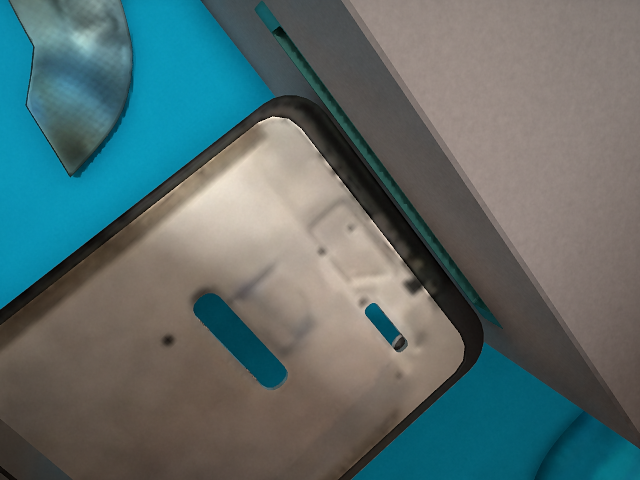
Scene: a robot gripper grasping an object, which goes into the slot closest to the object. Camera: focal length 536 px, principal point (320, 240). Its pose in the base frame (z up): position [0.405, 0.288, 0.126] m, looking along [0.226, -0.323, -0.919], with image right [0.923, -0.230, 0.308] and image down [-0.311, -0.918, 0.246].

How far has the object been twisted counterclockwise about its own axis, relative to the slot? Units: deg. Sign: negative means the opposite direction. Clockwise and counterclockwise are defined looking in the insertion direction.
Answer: 5

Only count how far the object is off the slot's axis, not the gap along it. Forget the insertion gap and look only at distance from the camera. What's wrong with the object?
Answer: Too far from the camera.

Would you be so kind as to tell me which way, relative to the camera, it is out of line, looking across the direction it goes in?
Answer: Away from the camera

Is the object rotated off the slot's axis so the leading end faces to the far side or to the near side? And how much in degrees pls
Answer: 4° to the far side

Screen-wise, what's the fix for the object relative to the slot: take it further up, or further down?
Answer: Take it further up on the screen.

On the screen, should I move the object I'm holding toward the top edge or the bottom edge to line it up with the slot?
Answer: top

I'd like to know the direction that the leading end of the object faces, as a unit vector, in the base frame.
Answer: [0.92, 0.38, -0.06]

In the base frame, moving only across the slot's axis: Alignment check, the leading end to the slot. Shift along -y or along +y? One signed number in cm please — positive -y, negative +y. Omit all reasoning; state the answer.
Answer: -0.82
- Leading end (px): (400, 219)
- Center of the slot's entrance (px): (390, 185)
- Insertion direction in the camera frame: [0.75, -0.66, 0.07]
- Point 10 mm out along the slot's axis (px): (353, 217)
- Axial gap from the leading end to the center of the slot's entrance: 0.16 cm
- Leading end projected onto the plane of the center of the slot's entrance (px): (406, 214)
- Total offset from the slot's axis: 0.96 cm
